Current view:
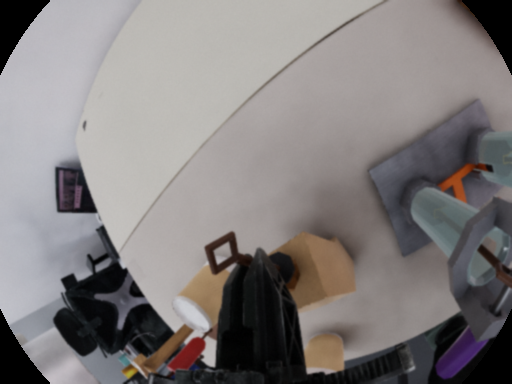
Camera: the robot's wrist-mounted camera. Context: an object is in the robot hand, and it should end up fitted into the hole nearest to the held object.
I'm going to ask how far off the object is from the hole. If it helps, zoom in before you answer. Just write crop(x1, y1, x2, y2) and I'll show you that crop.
crop(130, 130, 340, 340)
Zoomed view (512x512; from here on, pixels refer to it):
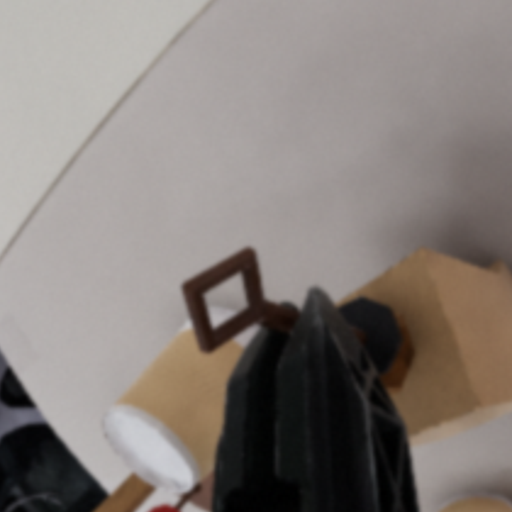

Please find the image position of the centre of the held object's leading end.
[362, 340]

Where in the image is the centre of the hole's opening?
[371, 353]

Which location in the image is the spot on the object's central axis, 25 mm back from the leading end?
[317, 328]

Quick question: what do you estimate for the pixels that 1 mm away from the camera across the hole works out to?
2.5

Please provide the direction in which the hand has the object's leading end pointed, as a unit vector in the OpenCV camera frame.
[0.54, 0.45, 0.71]

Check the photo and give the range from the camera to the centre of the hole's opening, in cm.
14.8 cm

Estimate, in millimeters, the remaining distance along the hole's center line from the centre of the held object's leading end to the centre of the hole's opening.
8 mm

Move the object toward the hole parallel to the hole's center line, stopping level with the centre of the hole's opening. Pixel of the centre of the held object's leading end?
[379, 342]

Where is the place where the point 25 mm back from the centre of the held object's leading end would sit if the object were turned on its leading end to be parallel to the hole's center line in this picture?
[298, 332]

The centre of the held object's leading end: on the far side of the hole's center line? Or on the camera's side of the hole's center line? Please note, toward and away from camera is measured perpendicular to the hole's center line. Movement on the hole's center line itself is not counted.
camera's side

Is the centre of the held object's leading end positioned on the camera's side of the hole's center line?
yes

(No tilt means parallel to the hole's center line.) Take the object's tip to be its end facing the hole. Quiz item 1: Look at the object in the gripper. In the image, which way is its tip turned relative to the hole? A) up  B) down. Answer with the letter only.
B

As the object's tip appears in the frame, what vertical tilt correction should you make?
Tip tilted up

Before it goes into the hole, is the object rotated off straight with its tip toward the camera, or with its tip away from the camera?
It's rotated with its tip away from the camera.

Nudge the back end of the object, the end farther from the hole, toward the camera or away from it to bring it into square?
Away from it
